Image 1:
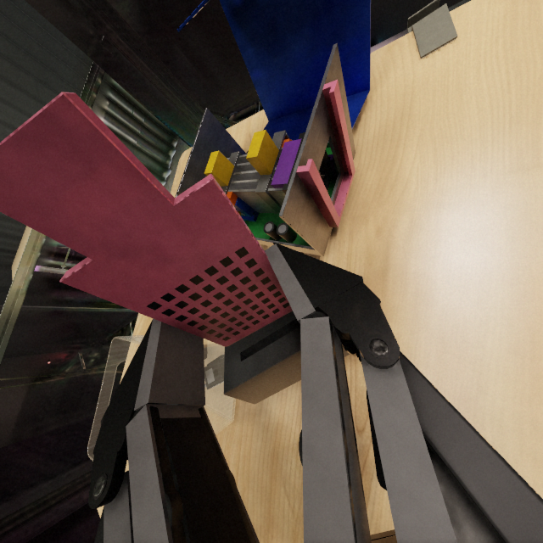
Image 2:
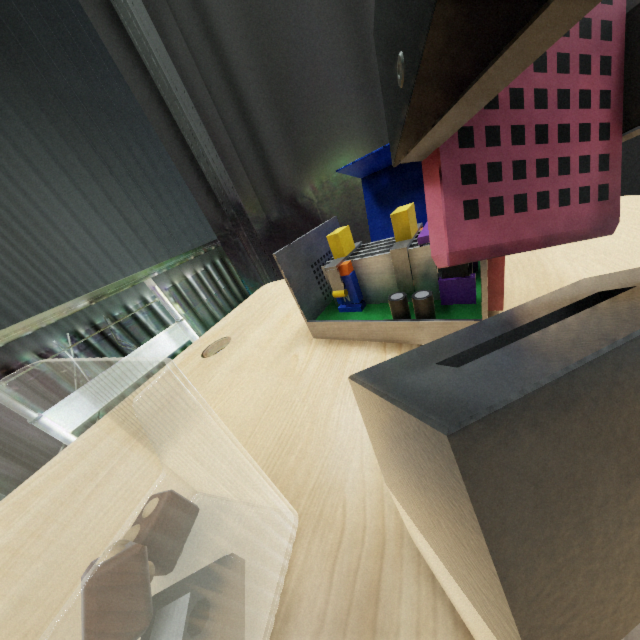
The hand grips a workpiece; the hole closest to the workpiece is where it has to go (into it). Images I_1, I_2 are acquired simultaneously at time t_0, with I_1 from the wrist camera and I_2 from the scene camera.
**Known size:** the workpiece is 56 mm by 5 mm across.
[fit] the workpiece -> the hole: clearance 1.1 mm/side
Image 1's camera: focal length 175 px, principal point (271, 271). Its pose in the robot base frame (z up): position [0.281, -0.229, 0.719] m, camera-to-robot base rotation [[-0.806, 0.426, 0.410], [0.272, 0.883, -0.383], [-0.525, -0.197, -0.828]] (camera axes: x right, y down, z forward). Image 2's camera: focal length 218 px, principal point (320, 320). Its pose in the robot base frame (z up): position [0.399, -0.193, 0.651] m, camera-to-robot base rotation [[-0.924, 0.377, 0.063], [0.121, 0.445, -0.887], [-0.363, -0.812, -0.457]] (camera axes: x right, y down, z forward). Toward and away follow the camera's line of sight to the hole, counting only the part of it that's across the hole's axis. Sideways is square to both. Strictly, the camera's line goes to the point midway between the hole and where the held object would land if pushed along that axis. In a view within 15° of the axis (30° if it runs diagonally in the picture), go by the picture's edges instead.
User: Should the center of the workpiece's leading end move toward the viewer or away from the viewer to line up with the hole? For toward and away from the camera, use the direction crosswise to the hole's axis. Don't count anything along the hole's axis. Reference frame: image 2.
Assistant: toward
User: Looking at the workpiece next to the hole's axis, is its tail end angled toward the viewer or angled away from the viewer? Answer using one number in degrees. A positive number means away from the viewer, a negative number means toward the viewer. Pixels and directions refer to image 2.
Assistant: -1
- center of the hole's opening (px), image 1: (271, 338)
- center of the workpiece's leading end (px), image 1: (262, 324)
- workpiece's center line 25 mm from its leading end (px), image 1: (242, 309)
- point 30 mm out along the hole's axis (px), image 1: (245, 318)
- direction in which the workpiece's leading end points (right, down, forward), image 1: [0.41, 0.55, 0.73]
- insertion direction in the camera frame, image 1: [0.56, 0.62, 0.56]
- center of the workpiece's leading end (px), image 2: (532, 250)
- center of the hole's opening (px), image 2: (540, 323)
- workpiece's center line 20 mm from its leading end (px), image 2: (529, 164)
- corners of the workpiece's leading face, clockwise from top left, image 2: (435, 269), (593, 238), (616, 234), (450, 266)
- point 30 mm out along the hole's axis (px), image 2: (497, 211)
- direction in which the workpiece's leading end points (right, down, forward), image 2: [0.18, 0.97, 0.16]
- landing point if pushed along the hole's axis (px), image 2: (557, 316)
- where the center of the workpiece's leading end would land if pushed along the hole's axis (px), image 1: (277, 335)
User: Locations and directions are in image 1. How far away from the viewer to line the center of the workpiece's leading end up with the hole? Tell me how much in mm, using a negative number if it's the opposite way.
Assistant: 3.2
